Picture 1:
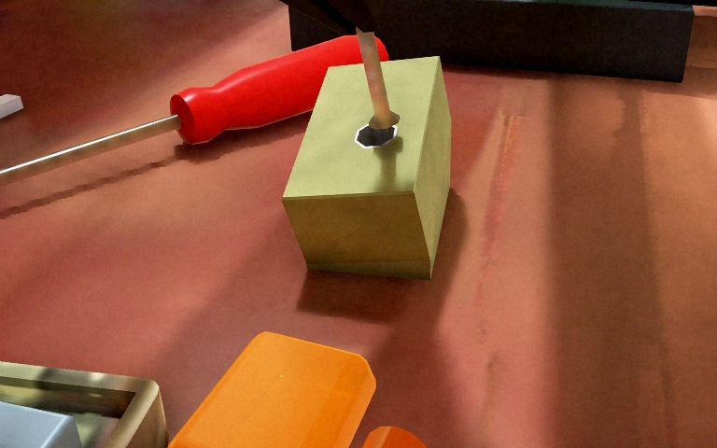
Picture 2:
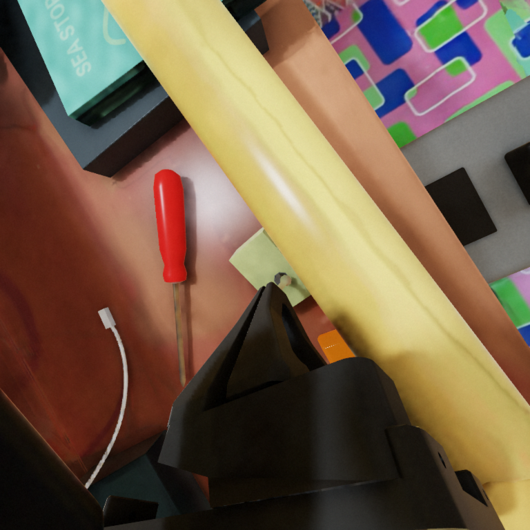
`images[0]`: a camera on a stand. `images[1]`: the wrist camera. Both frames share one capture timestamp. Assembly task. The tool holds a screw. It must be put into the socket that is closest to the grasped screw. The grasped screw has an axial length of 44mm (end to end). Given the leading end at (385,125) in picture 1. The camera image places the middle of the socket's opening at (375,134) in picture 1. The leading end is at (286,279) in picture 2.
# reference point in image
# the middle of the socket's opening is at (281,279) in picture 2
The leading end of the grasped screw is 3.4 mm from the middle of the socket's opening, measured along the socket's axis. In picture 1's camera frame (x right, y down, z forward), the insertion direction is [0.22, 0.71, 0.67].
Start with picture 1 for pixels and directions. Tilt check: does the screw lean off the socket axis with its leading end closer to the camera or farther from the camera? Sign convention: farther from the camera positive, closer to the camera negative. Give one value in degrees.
-13
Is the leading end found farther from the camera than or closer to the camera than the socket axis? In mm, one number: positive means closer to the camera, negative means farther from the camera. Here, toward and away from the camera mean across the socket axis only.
2.2
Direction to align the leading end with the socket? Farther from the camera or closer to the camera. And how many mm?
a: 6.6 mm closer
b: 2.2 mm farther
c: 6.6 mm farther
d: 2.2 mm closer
b
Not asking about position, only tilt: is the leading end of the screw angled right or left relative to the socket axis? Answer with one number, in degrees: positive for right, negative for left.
-2
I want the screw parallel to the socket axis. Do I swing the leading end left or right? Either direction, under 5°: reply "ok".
ok
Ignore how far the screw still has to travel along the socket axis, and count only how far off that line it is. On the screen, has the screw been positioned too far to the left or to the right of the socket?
It has been positioned too far to the right.
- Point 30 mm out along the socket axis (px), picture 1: (348,30)
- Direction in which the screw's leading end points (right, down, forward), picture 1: [0.21, 0.85, 0.49]
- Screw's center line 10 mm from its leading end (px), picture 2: (282,284)
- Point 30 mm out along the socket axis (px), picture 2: (277,301)
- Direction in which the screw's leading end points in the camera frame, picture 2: [0.31, -0.24, 0.92]
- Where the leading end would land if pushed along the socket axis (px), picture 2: (286,277)
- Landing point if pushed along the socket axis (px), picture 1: (387,136)
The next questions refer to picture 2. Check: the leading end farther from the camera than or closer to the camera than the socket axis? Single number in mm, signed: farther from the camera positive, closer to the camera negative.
-1.7
